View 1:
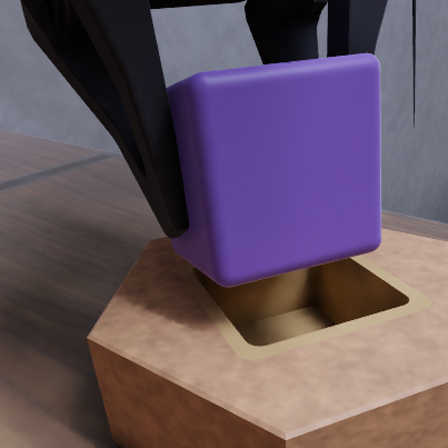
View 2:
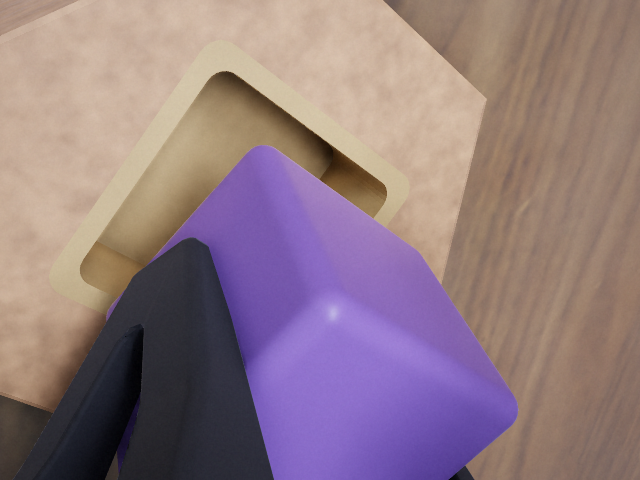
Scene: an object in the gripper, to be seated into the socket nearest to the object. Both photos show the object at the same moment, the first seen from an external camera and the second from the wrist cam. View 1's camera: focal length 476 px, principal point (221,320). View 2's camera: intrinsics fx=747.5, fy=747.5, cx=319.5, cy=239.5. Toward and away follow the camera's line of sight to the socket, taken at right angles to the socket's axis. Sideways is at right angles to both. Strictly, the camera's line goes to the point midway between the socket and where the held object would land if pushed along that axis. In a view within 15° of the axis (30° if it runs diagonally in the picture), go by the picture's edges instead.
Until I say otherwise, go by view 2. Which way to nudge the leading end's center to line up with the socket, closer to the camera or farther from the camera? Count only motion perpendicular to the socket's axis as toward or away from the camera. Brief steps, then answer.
View 2: leading end at (267,278), socket at (244,230)
View 1: leading end at (268,253), socket at (292,283)
Let g be the gap along the axis, d the offset away from view 2's camera, and s the offset to the right in view 2
s ≈ -2.1 mm
In view 2 it looks 9.3 mm out along the axis: 0.5 g + 0.86 d + 0.01 s = 9.3
In view 1 it looks 7.5 mm out along the axis: 0.87 g - 0.09 d - 0.48 s = 7.5
Solving: g = 8.1 mm, d = 6.1 mm
Answer: Closer
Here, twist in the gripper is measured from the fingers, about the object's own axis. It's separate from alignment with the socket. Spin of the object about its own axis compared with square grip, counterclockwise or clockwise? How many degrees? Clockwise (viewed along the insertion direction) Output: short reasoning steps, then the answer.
Across its leading end, its midline runs from (195,354) to (345,197)
Square in the fingers, that would run from (194,353) to (347,198)
So it's rolled about 1° counterclockwise
Answer: Counterclockwise, 1°
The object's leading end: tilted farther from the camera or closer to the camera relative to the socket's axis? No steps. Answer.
Closer
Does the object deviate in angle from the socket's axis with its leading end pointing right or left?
Right
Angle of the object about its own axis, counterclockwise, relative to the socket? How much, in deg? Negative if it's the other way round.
-1
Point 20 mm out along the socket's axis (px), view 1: (294,210)
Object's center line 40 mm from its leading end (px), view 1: (251,83)
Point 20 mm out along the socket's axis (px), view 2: (284,279)
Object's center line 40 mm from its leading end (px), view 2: (333,457)
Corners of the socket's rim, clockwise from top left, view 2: (220,62), (393,191), (263,366), (71,276)
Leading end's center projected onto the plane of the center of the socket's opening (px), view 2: (252,259)
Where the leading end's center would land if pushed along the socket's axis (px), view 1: (268,281)
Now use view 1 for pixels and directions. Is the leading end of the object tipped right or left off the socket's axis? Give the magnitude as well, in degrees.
Right, 6°
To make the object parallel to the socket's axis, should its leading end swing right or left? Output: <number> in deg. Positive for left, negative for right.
6
